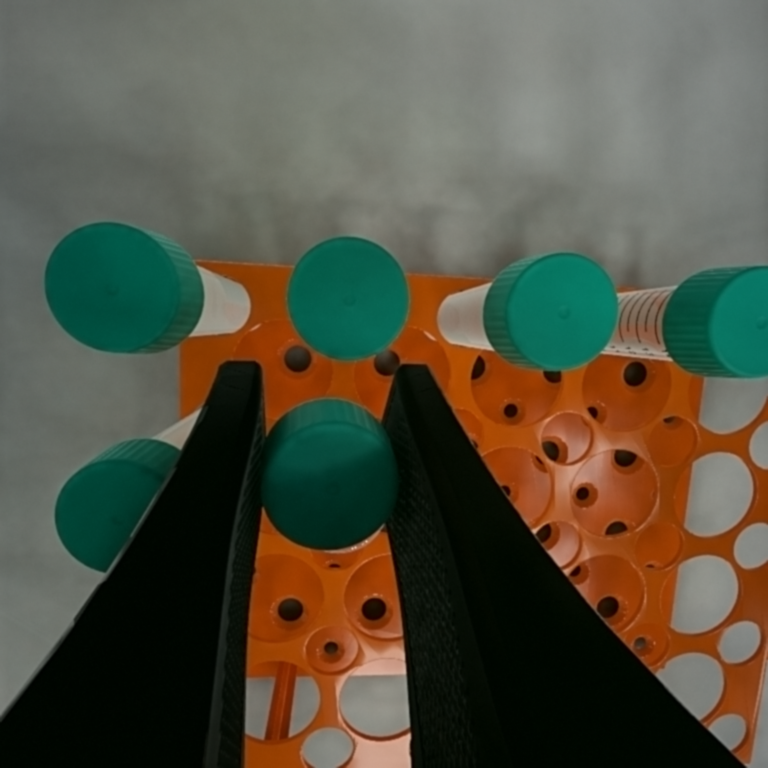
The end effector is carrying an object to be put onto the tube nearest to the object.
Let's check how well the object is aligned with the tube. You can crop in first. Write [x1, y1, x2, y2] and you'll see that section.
[130, 310, 490, 670]
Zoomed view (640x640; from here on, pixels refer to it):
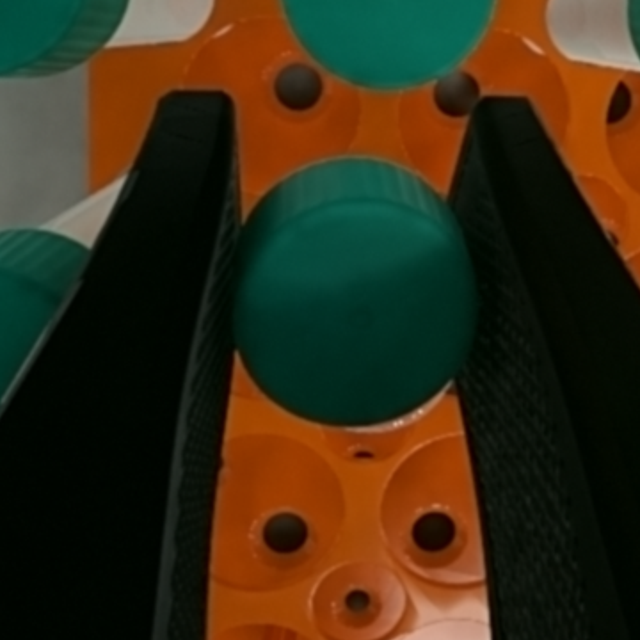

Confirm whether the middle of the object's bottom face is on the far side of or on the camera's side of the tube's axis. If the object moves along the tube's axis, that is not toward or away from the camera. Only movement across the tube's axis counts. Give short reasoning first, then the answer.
Leading end at (351, 267), tube at (373, 351)
Gap along the axis ≈ 1.6 mm
Pushed straight on, it lands at (351, 262)
Its miss has a component of 88.0 px towards the camera
Scale that way ≈ 10.11 px/mm
Offset = 88.0 / 10.11 = 8.7 mm
So: Camera's side

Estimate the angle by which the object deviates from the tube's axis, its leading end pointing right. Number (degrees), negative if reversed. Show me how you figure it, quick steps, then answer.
Leading end at (351, 267)
10 mm back along its center line: (358, 312)
If it were straight, that would be at (347, 303)
The difference has a component of 11.4 px right
At about 12.44 px/mm, that's 11.4 / 12.44 = 0.9 mm
Its rear end leans asin(0.9 / 10) = 5° that way, so its leading end points left
So: -5

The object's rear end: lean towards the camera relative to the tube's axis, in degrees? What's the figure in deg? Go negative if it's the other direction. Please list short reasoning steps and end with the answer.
If it were straight, the object would be seen about 17° from end-on
It's seen about 21° from end-on
Its rear end leans 21 - 17 = 4° away from the camera, so its leading end points towards the camera
So: -4

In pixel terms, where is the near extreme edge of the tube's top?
(377, 267)

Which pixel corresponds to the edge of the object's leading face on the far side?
(345, 373)

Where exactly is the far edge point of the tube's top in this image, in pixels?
(368, 432)

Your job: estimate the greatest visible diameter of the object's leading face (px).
233 px

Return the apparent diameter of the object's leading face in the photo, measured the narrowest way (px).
215 px

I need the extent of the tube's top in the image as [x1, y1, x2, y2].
[285, 269, 456, 432]

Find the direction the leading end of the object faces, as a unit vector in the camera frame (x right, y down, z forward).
[-0.18, -0.20, 0.96]
